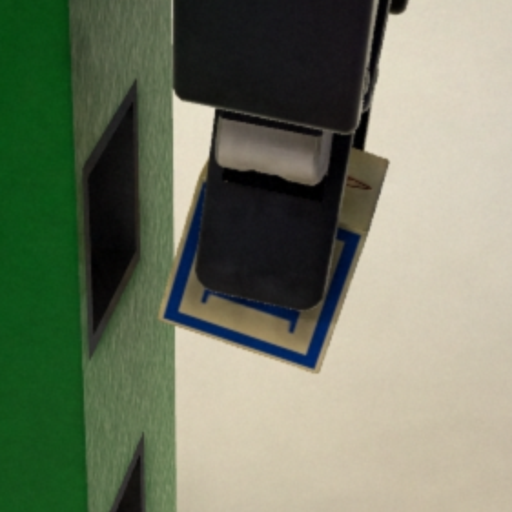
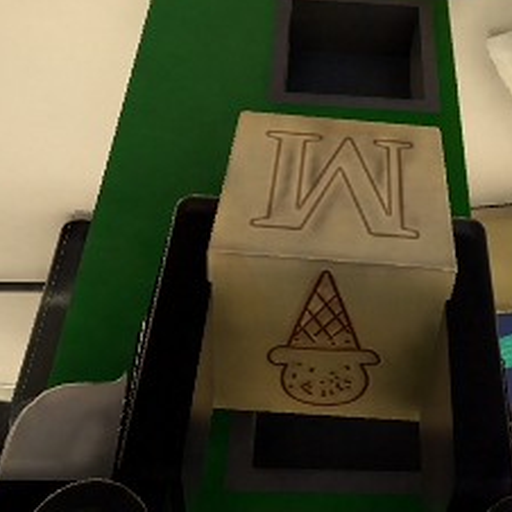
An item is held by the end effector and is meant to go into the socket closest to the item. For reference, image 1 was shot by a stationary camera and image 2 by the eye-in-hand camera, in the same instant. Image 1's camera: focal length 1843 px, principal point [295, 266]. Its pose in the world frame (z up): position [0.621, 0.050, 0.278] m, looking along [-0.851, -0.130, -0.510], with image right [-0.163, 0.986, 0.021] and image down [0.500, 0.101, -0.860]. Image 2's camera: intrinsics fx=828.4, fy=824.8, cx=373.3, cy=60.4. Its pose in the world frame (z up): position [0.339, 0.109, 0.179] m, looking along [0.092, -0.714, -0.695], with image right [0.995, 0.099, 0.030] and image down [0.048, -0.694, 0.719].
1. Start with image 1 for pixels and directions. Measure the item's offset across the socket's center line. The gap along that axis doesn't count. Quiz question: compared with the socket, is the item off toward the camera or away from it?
Away from it
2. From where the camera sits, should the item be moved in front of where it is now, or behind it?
in front
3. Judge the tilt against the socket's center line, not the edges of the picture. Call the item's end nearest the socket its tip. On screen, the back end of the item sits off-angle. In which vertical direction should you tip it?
Up
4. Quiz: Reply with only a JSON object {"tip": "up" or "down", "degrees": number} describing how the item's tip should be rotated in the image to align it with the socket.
{"tip": "down", "degrees": 13}
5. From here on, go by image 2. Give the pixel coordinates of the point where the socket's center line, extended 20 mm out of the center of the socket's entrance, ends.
[362, 314]
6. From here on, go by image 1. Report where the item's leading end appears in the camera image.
[195, 211]
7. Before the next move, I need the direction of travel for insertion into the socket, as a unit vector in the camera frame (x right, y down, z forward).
[-0.99, -0.10, 0.13]
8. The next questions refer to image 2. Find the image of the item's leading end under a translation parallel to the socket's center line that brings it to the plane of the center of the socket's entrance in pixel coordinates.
[317, 368]
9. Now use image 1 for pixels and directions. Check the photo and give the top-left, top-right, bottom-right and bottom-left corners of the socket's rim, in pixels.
[133, 100], [136, 250], [93, 336], [87, 177]
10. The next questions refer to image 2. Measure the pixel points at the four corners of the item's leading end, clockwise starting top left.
[235, 253], [414, 267], [424, 423], [205, 409]
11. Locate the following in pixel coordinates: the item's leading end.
[321, 330]
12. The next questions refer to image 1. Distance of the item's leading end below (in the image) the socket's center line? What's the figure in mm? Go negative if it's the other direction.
-2.3
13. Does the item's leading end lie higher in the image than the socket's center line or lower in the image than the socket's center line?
Higher
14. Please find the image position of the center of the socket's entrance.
[113, 216]
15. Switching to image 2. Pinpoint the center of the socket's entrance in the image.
[351, 372]
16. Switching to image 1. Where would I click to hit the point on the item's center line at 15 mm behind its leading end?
[277, 238]
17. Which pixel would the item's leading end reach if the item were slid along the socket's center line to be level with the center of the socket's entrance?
[121, 204]
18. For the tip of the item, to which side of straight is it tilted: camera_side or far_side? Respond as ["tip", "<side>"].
["tip", "camera_side"]
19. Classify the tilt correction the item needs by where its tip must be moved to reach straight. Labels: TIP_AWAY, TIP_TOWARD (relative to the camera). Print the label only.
TIP_AWAY
